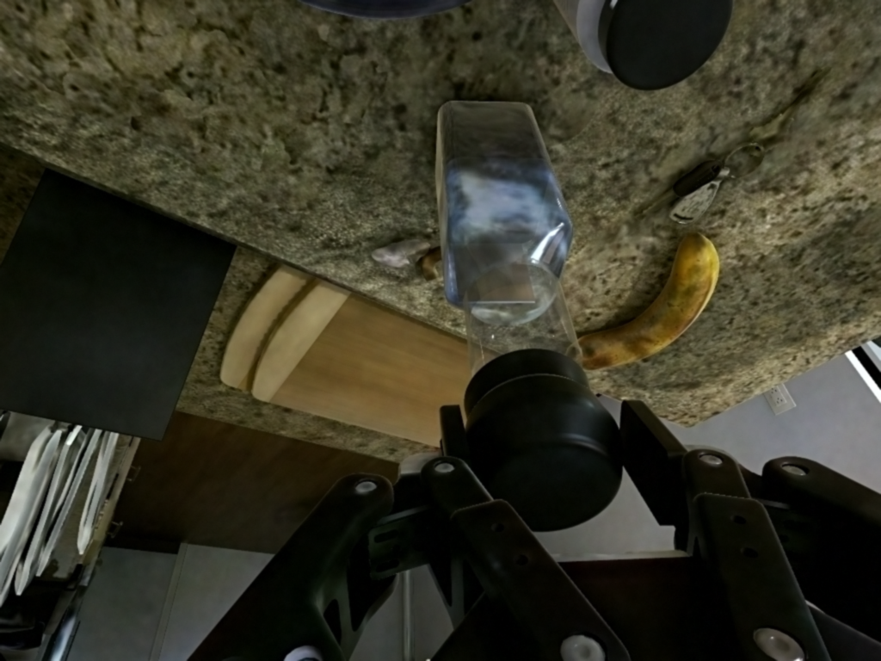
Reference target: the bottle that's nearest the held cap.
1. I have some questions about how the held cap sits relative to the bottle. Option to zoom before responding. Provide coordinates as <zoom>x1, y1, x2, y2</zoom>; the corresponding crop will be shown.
<zoom>380, 250, 700, 570</zoom>
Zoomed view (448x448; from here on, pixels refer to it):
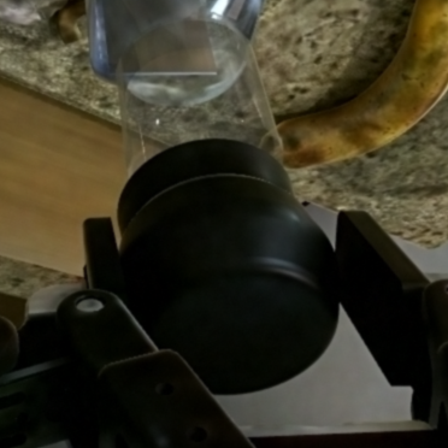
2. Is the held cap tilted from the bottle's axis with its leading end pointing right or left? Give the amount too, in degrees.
left, 3°
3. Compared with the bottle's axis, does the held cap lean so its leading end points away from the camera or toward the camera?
away
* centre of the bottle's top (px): [205, 173]
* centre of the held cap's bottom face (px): [204, 209]
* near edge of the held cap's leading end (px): [189, 140]
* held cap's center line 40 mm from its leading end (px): [236, 329]
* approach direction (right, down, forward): [-0.05, -0.77, 0.64]
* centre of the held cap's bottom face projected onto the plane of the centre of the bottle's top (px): [198, 175]
